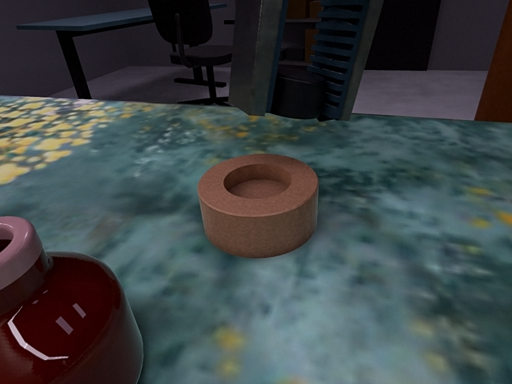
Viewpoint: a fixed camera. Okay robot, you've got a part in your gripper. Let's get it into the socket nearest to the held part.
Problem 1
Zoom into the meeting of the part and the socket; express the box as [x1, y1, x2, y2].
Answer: [220, 30, 460, 270]
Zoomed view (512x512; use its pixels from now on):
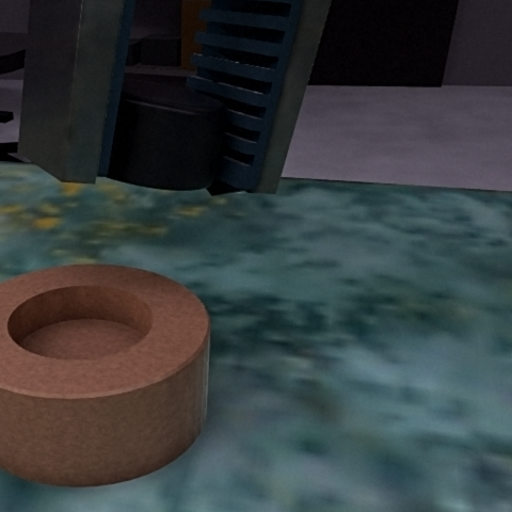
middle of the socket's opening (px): (80, 319)
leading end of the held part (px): (142, 169)
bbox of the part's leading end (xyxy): [74, 150, 211, 191]
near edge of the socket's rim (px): (78, 359)
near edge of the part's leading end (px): (148, 188)
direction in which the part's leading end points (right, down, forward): [-0.16, 0.87, 0.46]
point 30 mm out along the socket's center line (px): (70, 172)
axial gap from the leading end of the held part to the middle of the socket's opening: 27.7 mm
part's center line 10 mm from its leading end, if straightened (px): (142, 114)
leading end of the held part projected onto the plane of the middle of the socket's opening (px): (144, 300)
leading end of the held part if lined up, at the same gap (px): (71, 185)
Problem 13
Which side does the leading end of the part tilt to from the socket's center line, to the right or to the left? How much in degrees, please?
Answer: 12.6 degrees left
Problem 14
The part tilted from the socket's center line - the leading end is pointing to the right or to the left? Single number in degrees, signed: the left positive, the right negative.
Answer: 12.6
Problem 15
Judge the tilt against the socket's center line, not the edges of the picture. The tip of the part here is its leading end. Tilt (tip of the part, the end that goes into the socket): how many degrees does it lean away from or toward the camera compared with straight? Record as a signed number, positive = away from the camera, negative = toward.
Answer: -5.0°
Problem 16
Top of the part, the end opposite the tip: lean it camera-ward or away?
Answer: Camera-ward
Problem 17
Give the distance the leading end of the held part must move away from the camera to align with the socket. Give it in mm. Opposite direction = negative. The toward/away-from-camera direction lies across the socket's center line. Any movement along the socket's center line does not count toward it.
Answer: -6.7
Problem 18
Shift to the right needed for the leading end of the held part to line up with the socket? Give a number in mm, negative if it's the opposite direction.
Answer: -13.0
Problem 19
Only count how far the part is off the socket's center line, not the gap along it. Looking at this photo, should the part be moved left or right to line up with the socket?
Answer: It should be moved left.
